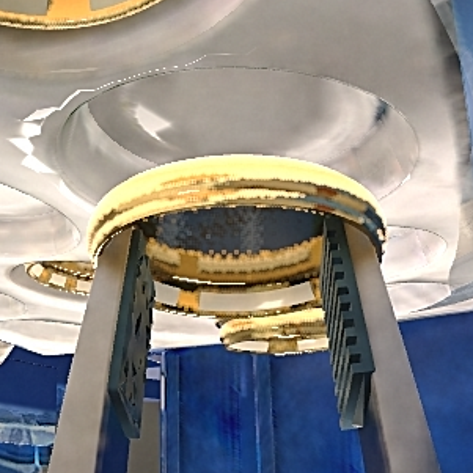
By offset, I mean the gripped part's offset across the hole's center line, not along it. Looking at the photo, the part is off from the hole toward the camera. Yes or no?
No
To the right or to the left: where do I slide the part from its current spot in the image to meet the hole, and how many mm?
To the right, 0.6 mm
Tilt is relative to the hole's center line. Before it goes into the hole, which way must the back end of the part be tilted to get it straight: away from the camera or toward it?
The back end must be tilted 8° away from the camera.
